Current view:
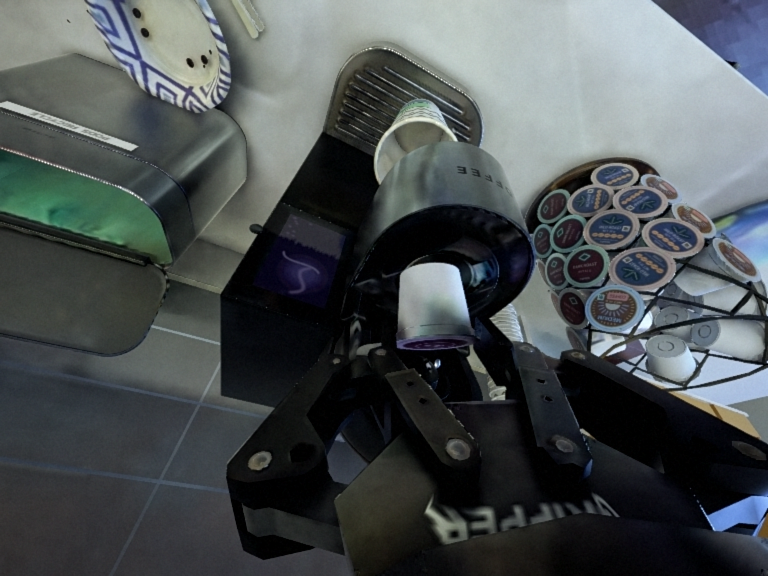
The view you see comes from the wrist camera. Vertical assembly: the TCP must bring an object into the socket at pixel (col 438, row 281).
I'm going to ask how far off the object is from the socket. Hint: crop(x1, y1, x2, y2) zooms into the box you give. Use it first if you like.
crop(290, 140, 590, 440)
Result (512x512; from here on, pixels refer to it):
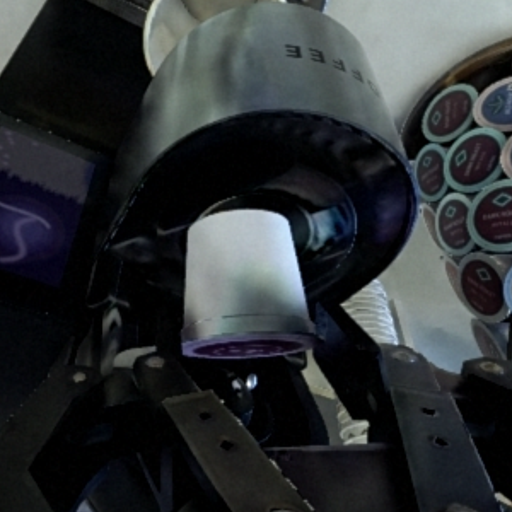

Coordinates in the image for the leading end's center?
[237, 228]

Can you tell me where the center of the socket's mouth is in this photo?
[253, 241]

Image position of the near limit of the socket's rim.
[252, 194]

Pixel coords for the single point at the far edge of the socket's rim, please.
[254, 280]

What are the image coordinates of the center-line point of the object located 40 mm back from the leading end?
[246, 336]

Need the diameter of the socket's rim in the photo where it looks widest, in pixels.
128 px

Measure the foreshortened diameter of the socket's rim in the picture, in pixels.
85 px

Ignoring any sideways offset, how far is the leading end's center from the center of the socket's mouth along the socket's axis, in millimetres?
18.3 mm

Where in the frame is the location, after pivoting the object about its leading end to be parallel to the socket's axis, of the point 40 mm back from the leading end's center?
[239, 319]

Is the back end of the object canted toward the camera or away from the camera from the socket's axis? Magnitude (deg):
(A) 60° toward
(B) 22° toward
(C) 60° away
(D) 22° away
D

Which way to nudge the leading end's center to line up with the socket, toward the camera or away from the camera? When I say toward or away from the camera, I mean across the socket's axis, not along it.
away

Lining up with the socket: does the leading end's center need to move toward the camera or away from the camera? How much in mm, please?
away, 27.0 mm

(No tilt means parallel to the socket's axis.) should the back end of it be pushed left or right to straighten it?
left

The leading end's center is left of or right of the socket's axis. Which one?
left
